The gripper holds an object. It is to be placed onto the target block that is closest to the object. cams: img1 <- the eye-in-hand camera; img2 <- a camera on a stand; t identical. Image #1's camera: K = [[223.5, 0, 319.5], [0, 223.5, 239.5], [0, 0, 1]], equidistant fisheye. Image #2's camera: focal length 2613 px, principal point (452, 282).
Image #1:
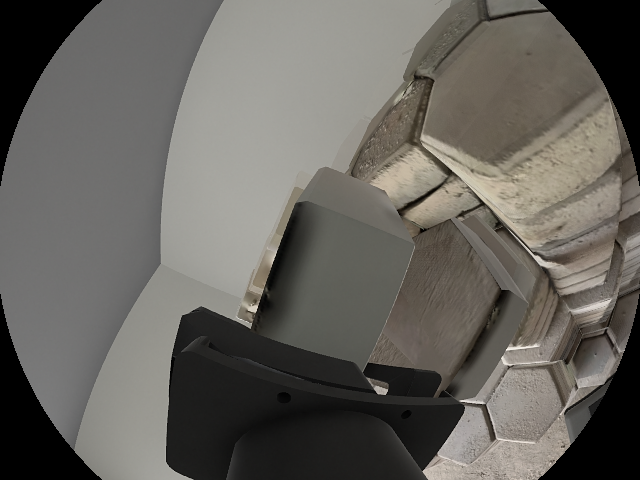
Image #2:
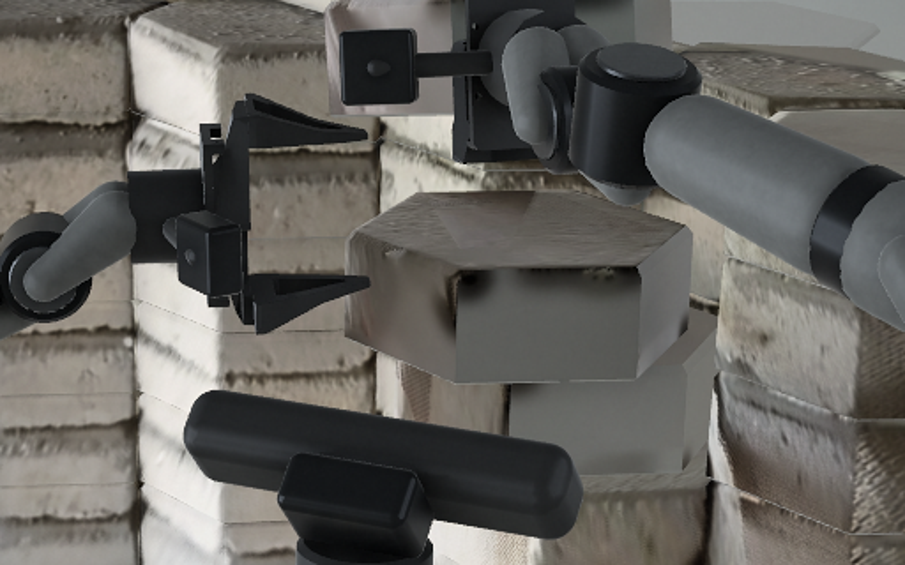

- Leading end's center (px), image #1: (349, 296)
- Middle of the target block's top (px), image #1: (412, 306)
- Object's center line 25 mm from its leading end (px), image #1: (325, 288)
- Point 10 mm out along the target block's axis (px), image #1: (406, 304)
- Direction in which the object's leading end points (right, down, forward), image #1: [0.93, 0.35, 0.07]
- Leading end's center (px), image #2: (505, 107)
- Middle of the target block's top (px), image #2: (521, 227)
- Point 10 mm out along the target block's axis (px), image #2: (522, 212)
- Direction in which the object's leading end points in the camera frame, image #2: [0.05, 0.99, 0.10]
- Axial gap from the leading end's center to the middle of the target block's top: 77 mm
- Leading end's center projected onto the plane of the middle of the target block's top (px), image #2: (500, 224)
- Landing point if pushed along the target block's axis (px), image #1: (404, 313)

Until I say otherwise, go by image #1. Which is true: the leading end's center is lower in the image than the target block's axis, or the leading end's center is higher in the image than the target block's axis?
Lower

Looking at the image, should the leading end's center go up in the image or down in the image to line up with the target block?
Up

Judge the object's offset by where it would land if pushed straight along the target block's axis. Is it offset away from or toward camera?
Away

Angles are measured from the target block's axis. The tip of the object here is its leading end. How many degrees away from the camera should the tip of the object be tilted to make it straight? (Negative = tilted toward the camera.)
12°
